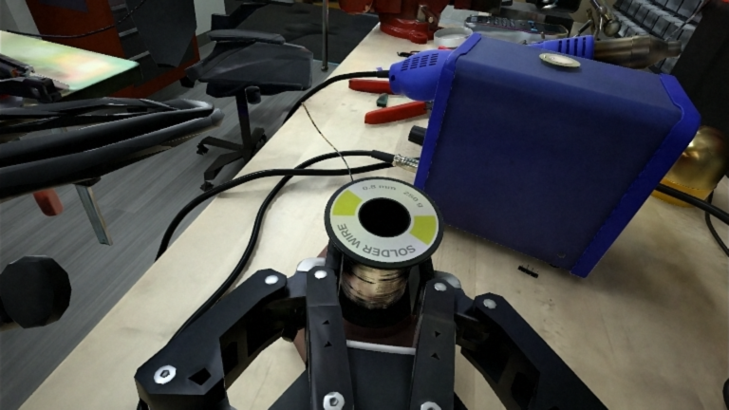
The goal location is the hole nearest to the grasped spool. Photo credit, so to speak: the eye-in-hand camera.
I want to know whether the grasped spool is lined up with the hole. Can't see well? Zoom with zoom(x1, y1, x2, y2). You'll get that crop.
zoom(170, 70, 510, 410)
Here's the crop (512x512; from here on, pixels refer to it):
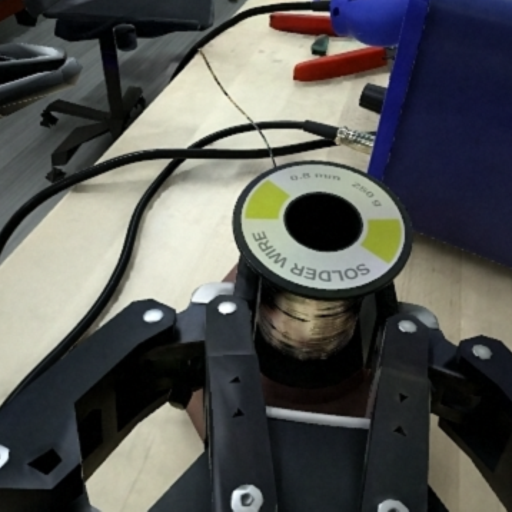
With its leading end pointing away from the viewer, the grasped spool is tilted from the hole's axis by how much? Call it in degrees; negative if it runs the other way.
6
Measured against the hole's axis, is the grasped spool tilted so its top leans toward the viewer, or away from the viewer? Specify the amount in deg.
Toward, 6 degrees
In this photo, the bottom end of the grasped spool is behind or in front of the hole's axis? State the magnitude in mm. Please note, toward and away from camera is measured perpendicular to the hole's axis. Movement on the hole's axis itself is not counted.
Behind, 3.5 mm
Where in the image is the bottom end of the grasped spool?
(305, 319)
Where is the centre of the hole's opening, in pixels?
(302, 334)
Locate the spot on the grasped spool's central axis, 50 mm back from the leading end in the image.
(321, 230)
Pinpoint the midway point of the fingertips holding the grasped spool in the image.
(313, 263)
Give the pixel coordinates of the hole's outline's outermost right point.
(377, 349)
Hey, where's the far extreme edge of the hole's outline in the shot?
(312, 279)
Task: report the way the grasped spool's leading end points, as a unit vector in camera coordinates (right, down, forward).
[-0.09, 0.69, 0.72]
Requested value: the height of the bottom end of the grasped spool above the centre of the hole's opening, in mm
4.8 mm
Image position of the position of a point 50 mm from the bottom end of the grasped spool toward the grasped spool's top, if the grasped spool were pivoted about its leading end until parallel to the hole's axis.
(323, 218)
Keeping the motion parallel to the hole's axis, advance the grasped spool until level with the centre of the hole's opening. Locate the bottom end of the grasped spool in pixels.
(303, 327)
